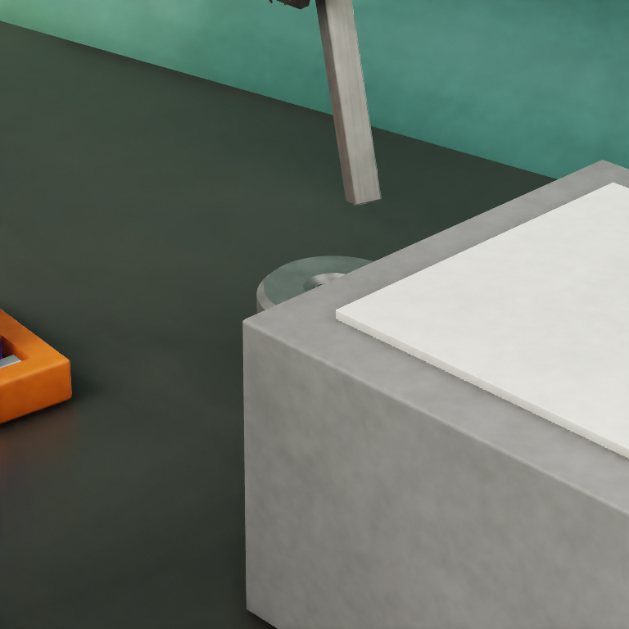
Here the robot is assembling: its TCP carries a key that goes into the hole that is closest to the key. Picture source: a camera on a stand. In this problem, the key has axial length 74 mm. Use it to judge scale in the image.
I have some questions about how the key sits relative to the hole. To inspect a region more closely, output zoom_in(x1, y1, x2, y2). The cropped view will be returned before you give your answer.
zoom_in(230, 70, 510, 350)
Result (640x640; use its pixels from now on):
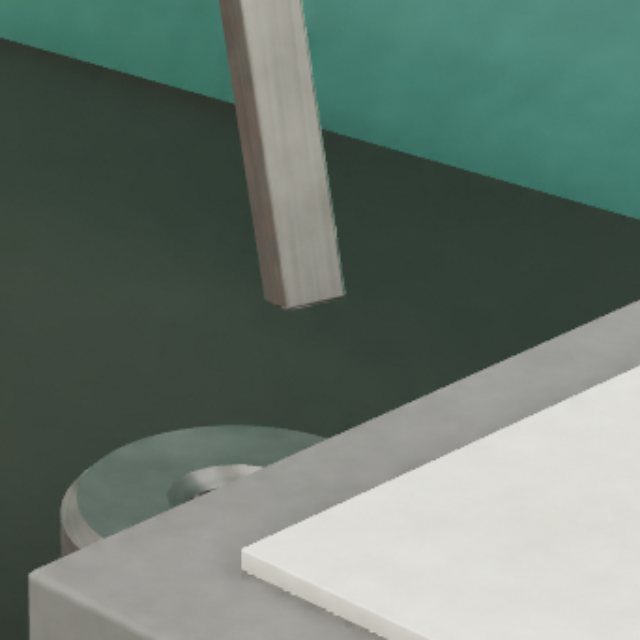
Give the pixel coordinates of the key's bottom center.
(305, 300)
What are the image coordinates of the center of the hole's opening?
(238, 496)
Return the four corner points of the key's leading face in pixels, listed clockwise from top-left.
(263, 303), (324, 289), (347, 298), (286, 312)
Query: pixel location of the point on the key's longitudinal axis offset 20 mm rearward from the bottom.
(281, 139)
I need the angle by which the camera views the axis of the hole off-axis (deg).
62.8
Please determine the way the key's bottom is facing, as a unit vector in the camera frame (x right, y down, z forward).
[0.15, 0.96, 0.25]
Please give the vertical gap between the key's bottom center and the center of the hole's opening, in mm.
26.1
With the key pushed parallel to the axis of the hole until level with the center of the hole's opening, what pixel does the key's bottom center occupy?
(302, 492)
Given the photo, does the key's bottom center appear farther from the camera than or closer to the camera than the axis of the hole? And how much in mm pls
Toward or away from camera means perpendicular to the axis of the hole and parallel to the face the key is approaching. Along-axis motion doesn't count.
1.5 mm farther
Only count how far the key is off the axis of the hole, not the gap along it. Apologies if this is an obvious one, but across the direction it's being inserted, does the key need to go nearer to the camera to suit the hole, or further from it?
nearer
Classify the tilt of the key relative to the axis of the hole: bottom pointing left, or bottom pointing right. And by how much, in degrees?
9.4° right
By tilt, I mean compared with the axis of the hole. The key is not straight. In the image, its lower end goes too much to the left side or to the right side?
right
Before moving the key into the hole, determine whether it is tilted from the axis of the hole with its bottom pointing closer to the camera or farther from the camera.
Closer
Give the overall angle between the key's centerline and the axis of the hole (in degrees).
16.1
